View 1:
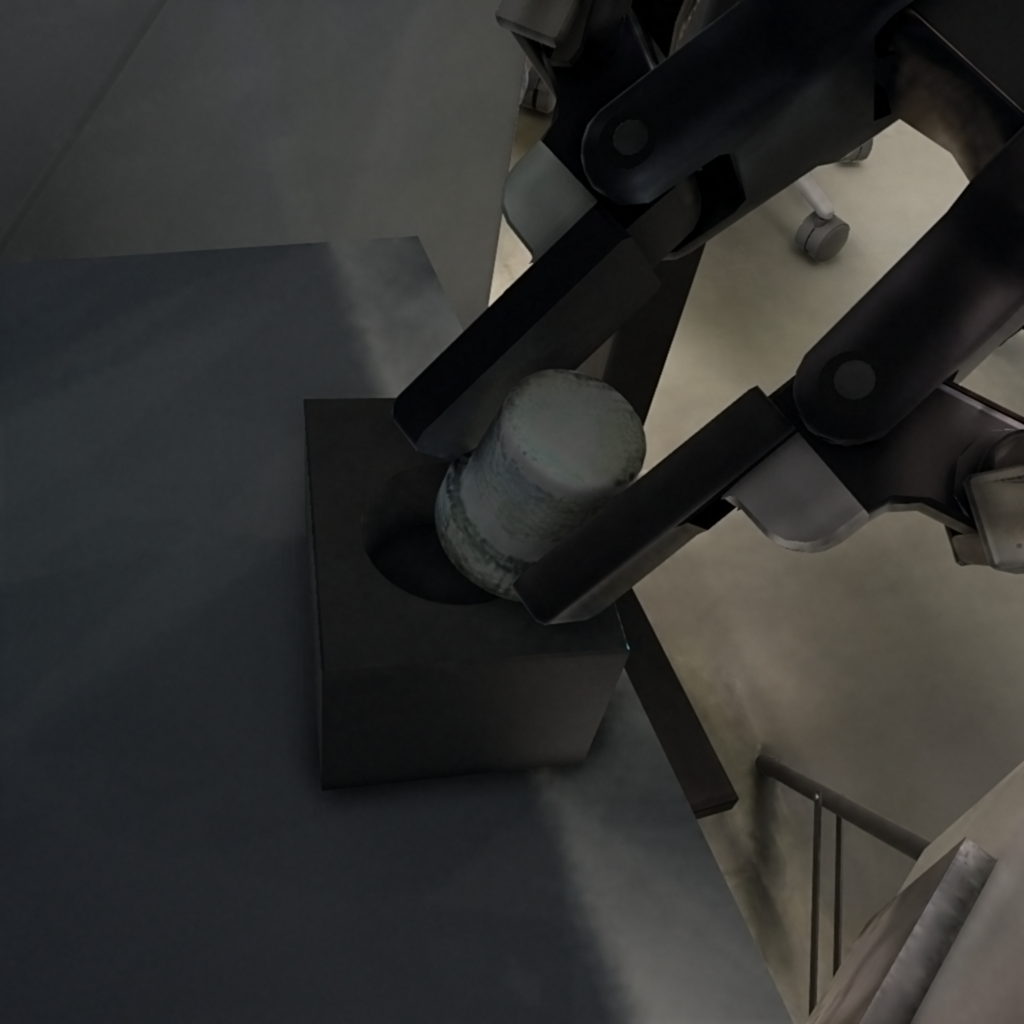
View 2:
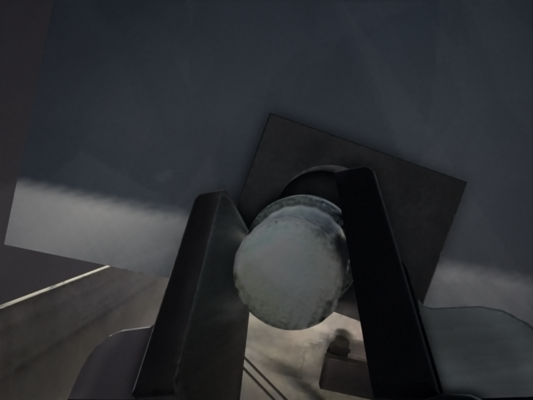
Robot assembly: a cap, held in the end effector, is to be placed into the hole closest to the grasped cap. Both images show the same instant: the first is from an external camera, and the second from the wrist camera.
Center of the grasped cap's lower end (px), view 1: [517, 526]
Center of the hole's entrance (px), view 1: [454, 529]
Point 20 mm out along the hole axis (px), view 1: [469, 434]
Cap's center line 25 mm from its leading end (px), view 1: [579, 424]
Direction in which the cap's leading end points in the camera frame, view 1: [-0.30, 0.52, 0.80]
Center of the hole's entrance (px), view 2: [328, 219]
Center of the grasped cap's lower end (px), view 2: [303, 246]
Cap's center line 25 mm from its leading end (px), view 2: [286, 276]
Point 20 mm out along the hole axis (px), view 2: [345, 224]
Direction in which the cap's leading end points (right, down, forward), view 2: [0.23, -0.06, 0.97]
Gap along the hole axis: 5.1 mm
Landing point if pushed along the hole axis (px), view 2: [302, 244]
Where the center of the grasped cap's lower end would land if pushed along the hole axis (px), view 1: [512, 548]
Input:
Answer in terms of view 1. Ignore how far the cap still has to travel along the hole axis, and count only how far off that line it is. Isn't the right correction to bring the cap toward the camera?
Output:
No
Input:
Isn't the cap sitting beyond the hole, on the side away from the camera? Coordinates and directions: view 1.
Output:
No
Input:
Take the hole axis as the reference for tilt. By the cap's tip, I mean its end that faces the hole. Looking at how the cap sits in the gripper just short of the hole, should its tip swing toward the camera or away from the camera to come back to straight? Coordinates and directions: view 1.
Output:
Its tip should swing 6.7° toward the camera.
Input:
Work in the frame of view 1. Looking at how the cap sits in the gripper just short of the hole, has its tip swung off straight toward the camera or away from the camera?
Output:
Its tip has swung 6.7° away from the camera.
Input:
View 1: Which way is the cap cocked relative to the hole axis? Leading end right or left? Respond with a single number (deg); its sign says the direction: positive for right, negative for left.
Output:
-10.4
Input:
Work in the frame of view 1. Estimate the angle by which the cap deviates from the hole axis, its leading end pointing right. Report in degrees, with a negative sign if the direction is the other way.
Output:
-10.4
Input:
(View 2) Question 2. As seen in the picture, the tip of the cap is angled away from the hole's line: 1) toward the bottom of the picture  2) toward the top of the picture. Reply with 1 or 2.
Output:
2
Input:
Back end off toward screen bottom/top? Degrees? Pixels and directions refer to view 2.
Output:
Toward screen bottom, 4.1°
